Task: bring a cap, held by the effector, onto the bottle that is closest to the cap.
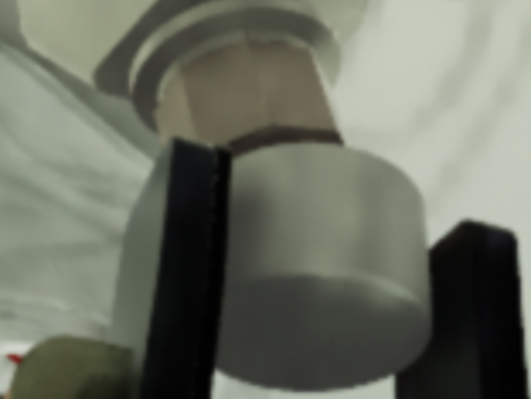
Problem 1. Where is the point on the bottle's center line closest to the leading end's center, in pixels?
[277, 223]
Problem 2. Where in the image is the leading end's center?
[309, 218]
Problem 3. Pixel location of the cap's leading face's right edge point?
[425, 208]
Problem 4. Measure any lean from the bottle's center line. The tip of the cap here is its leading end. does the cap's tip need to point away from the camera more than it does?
no
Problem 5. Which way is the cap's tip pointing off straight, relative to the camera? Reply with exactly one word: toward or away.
away
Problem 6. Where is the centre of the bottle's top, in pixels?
[266, 183]
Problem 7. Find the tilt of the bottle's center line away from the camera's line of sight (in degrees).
58
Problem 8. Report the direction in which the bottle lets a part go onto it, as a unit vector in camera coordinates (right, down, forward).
[-0.26, -0.85, 0.45]
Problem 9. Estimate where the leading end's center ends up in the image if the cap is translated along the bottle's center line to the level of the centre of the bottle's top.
[297, 179]
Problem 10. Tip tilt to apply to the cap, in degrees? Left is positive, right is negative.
+14°
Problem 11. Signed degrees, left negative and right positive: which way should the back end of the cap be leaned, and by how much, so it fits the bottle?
+14°
